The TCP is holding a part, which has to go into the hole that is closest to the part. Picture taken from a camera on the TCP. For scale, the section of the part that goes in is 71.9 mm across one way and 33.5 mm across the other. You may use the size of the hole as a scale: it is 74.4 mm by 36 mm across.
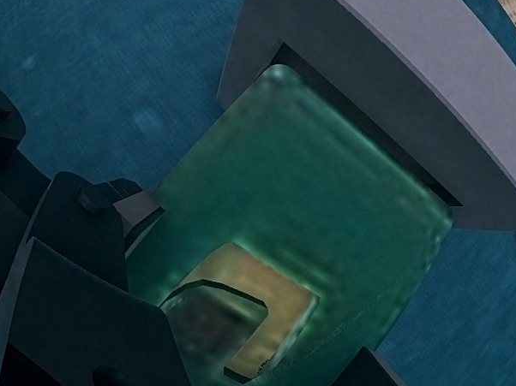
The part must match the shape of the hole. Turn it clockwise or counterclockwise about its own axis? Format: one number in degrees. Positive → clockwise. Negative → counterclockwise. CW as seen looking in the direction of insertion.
+1

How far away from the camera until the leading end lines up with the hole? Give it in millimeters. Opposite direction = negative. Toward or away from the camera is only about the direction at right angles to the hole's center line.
-1.7

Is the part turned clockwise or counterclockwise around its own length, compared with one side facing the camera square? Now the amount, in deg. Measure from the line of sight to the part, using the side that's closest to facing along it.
clockwise, 19°

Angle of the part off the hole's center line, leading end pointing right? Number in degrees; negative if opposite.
0

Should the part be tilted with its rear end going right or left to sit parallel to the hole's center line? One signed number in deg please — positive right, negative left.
0
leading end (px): (352, 152)
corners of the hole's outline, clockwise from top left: (278, 37), (463, 206), (396, 205), (251, 83)
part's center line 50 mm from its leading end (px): (259, 287)
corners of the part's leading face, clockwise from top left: (282, 60), (455, 211), (394, 209), (258, 98)
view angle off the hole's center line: 66°
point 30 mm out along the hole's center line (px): (299, 221)
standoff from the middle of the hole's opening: 2.5 mm
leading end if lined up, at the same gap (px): (349, 148)
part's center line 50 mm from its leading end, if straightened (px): (259, 287)
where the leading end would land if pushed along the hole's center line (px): (356, 146)
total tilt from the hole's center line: 0°
